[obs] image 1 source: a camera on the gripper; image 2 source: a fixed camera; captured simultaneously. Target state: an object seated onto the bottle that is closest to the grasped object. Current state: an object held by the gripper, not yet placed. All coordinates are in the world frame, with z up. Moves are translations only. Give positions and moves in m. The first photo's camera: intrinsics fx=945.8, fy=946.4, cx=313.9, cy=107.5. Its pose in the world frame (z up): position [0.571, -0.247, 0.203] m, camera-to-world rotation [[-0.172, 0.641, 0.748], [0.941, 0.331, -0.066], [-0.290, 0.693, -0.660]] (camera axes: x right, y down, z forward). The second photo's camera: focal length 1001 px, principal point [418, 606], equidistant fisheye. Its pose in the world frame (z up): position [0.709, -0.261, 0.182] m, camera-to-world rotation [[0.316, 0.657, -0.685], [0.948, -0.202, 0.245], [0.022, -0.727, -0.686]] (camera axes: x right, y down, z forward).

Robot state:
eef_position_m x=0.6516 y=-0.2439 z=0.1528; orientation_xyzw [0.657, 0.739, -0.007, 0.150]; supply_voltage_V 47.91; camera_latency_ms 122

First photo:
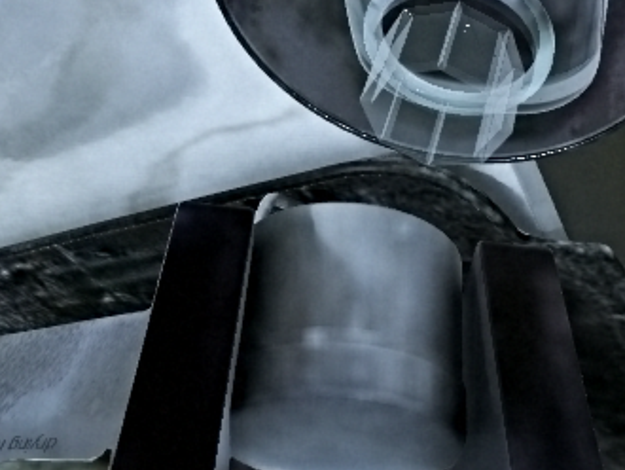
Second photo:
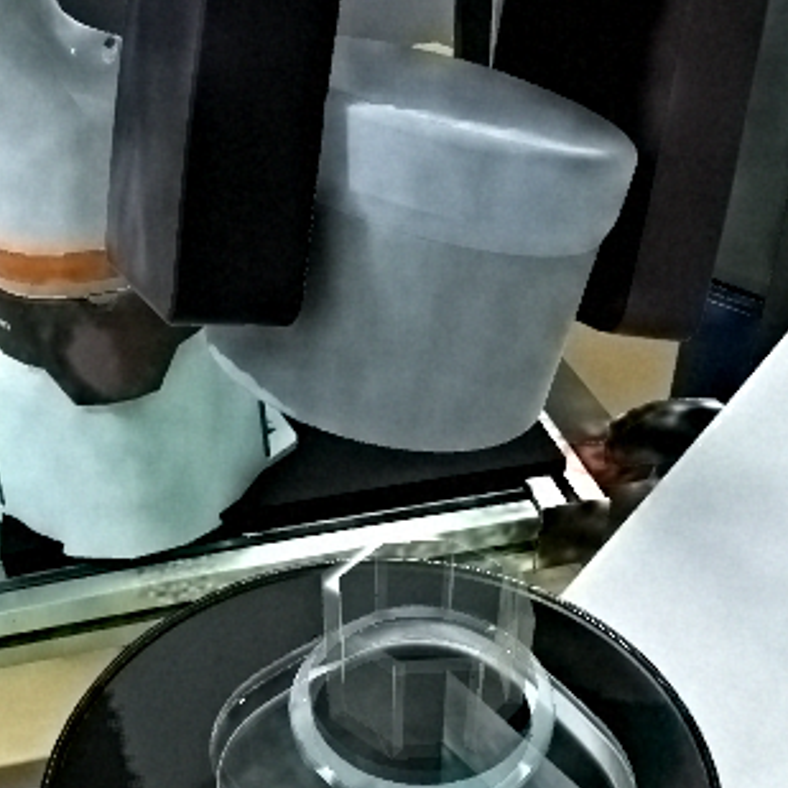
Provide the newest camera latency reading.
122 ms
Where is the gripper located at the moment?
x=0.6516 y=-0.2439 z=0.1528
